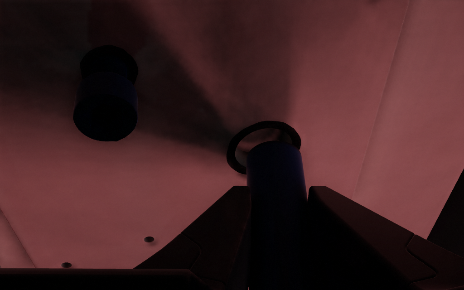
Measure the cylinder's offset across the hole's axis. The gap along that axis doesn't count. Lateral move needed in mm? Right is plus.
-2 mm
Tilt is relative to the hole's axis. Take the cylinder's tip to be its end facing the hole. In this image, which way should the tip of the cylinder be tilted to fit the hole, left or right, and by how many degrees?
Left, 11 degrees
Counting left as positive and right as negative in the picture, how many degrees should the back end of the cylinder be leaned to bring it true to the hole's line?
-11°
